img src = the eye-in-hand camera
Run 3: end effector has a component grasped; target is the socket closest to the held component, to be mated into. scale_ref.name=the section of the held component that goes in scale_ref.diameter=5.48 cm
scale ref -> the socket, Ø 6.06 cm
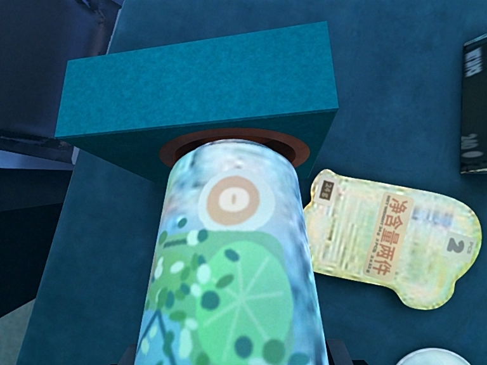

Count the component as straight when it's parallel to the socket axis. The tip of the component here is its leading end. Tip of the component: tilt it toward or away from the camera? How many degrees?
Toward, 19°

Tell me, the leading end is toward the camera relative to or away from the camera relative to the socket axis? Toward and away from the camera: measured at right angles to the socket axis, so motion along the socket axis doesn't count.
Toward

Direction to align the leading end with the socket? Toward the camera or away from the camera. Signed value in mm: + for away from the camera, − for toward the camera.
11.5

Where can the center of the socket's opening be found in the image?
[235, 160]

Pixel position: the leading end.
[234, 171]

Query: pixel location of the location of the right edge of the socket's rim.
[294, 159]

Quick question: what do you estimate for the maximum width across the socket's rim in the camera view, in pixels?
123

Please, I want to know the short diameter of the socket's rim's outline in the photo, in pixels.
41

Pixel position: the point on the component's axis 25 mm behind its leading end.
[233, 222]

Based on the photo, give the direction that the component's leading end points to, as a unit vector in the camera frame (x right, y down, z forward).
[-0.02, -0.84, 0.54]

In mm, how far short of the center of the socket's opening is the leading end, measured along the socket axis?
9.1 mm

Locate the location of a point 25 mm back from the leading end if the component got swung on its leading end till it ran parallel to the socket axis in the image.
[235, 227]

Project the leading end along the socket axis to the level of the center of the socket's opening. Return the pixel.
[233, 152]
